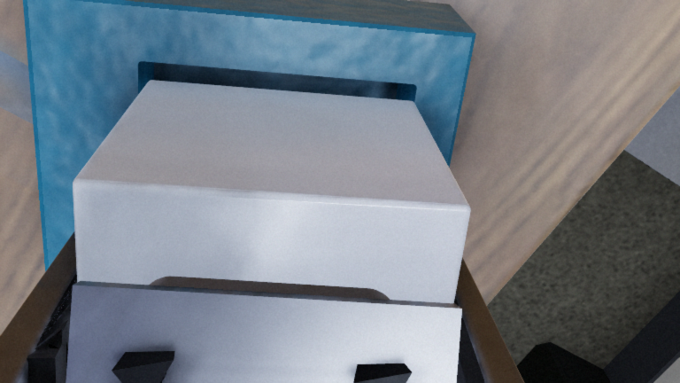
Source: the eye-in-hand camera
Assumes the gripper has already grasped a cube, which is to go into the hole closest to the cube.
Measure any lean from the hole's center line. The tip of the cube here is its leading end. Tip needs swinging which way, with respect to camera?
Toward the camera.
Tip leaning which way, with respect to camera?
Away from the camera.
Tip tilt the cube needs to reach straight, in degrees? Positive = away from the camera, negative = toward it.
-4°
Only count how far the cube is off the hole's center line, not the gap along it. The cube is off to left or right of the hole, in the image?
Right
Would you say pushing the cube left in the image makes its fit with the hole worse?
No
